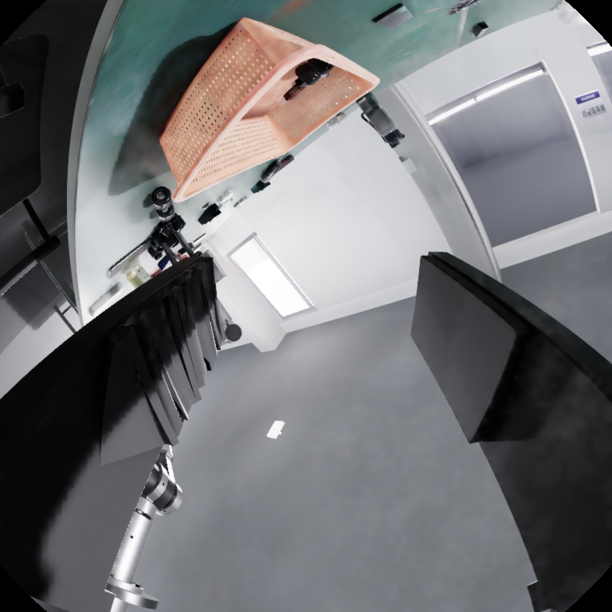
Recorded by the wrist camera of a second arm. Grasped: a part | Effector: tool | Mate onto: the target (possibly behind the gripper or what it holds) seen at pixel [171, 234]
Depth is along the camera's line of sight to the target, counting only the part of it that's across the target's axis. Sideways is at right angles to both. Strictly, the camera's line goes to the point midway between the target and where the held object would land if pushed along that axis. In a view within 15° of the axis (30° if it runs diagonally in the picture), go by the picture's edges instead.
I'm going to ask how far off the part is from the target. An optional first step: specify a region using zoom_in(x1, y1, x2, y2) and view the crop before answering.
zoom_in(130, 190, 230, 290)
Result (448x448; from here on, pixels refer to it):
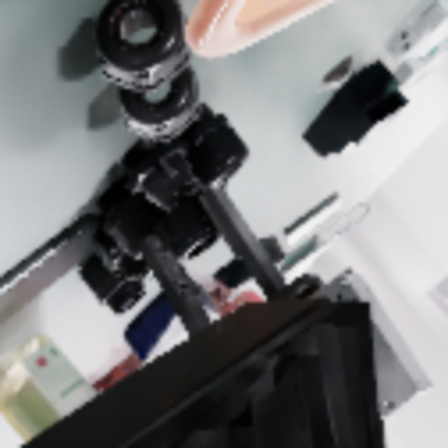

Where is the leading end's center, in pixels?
[181, 212]

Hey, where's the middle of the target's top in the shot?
[184, 200]

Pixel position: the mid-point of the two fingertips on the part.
[181, 217]

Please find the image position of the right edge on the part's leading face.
[206, 194]

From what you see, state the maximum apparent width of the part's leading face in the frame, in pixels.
62

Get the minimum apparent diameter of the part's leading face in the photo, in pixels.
17

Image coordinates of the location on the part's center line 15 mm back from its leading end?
[193, 231]

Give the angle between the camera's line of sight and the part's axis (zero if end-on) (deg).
74.1

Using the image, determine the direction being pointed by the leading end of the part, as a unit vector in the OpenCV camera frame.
[-0.55, -0.81, -0.20]

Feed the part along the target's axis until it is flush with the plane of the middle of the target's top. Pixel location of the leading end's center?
[176, 205]

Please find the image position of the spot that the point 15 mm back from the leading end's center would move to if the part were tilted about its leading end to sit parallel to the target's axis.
[196, 230]

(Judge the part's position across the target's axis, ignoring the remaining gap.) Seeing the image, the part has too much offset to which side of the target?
The left

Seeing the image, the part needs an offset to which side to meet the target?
The right

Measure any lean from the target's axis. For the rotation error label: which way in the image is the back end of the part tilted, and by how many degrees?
Left, 6.4°

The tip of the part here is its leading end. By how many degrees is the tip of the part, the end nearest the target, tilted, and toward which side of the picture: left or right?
6.4° to the right

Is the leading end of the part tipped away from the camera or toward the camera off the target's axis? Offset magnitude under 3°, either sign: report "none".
away
